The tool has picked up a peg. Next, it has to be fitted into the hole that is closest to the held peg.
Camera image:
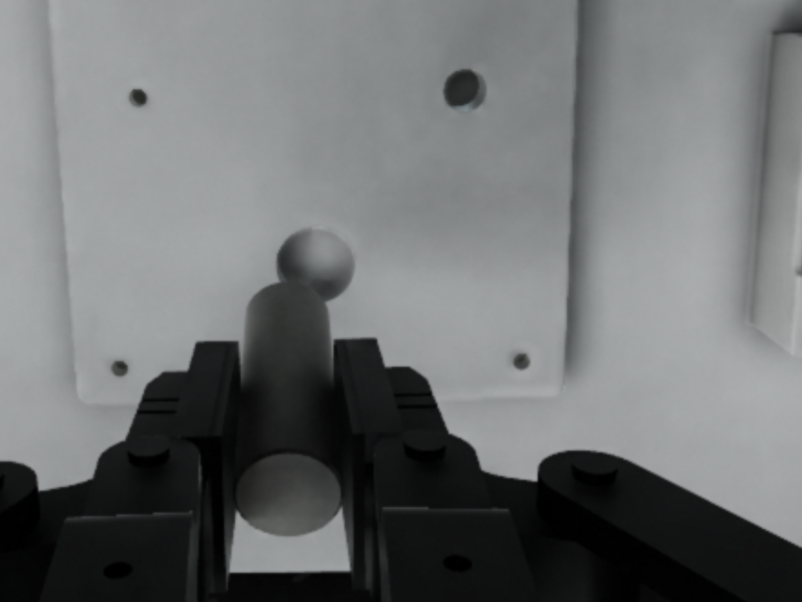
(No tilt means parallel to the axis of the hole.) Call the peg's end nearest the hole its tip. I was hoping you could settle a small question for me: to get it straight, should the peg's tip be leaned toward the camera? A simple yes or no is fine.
No

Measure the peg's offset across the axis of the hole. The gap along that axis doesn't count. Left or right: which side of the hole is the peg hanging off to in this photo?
left

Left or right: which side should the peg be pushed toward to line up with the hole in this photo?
right

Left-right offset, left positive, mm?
5.9 mm

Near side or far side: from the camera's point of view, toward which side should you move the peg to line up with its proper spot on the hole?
Near side

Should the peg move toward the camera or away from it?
toward

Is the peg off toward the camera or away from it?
away
